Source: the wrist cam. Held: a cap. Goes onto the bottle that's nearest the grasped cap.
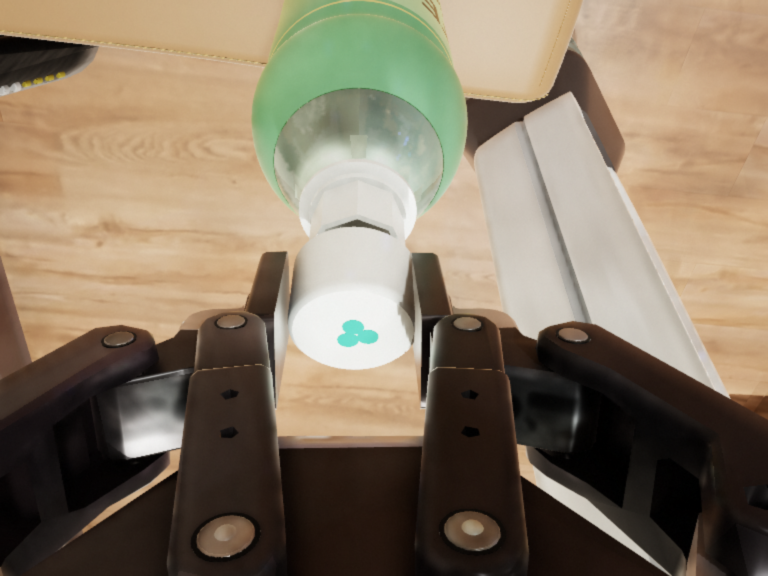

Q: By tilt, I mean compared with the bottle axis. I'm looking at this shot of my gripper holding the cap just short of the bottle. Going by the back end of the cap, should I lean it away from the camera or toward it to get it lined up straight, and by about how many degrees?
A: Toward the camera, 6°
